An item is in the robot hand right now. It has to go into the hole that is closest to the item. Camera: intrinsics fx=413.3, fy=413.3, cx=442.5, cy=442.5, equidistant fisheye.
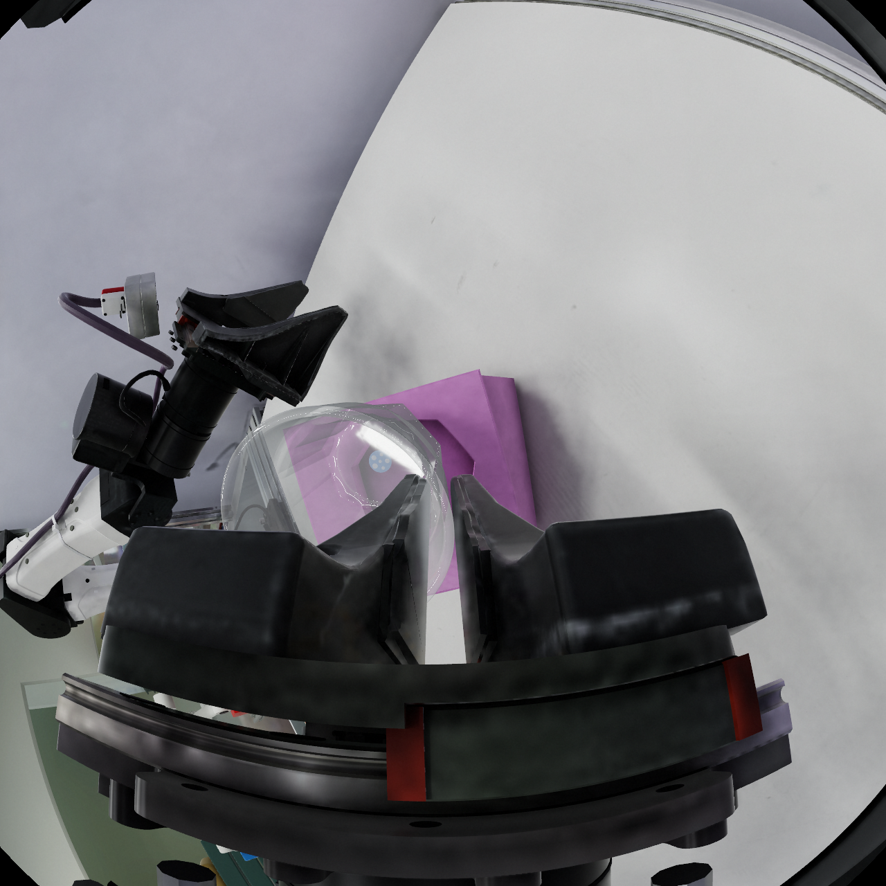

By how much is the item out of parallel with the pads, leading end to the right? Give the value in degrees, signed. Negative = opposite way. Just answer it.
4
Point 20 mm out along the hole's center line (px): [407, 485]
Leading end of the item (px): [380, 460]
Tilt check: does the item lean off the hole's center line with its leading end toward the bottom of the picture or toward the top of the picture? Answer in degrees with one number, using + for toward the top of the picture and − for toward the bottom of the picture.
9
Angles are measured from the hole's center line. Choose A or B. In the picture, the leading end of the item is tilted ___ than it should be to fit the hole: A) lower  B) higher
B
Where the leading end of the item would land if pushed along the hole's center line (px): [383, 459]
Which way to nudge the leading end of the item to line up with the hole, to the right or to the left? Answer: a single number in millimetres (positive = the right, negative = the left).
16.5
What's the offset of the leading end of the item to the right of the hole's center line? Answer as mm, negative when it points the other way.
-16.5
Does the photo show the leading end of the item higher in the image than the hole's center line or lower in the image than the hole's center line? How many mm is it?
10.8 mm higher
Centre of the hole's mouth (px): [412, 479]
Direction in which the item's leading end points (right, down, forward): [0.06, -0.23, 0.97]
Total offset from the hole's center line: 19.7 mm
